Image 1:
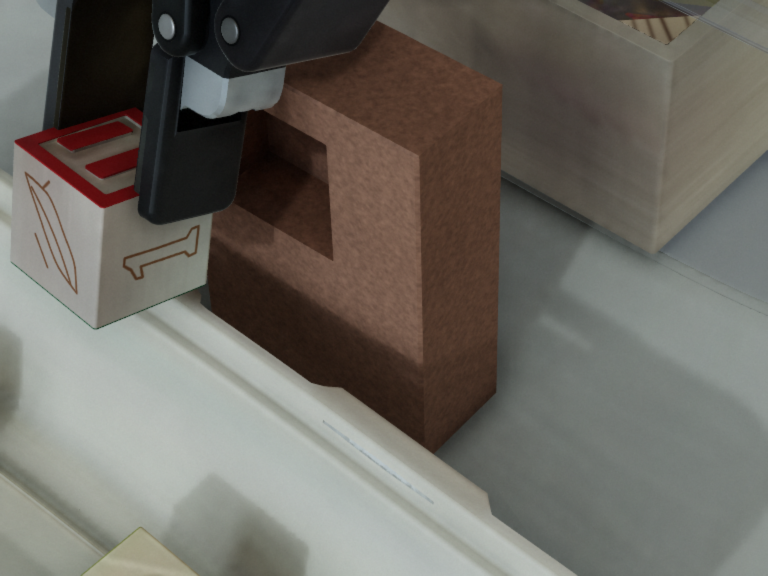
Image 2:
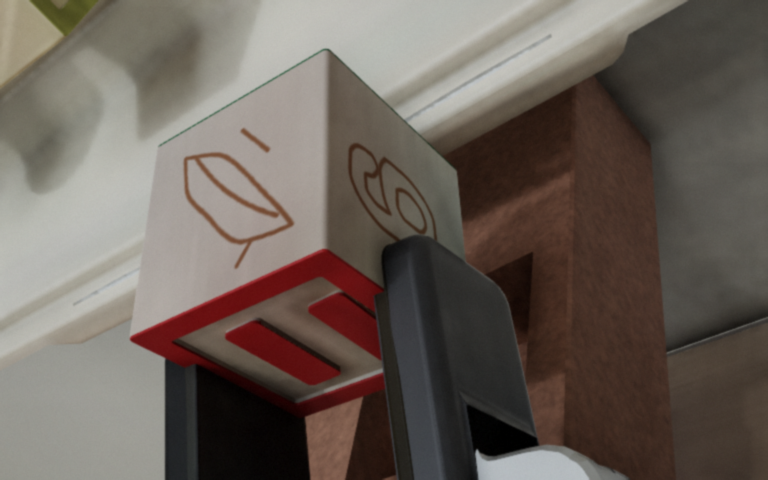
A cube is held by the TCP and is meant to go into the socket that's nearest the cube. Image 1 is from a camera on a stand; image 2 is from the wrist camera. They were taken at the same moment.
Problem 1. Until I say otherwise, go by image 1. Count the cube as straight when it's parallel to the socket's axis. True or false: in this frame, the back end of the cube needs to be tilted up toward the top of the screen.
False
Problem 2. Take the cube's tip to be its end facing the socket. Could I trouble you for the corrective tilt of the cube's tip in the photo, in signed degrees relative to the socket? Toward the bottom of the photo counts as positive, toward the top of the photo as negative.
-15°
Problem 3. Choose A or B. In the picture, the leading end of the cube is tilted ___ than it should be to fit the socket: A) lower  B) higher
A
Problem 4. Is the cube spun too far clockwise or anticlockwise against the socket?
anticlockwise
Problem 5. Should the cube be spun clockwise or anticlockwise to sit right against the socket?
clockwise
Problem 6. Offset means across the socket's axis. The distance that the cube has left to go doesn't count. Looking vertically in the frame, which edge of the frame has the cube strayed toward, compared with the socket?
The top edge
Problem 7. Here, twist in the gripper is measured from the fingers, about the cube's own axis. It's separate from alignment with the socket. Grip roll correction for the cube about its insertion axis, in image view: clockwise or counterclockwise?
counterclockwise
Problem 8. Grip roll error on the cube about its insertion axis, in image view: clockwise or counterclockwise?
clockwise
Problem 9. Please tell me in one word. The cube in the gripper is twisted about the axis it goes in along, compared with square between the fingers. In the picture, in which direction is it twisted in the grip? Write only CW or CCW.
CW
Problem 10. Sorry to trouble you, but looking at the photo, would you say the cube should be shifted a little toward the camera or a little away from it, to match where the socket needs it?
toward
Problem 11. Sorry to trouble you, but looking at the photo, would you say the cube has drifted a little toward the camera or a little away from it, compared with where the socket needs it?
away
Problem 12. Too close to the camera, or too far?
Too far.
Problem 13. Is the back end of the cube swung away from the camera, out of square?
No
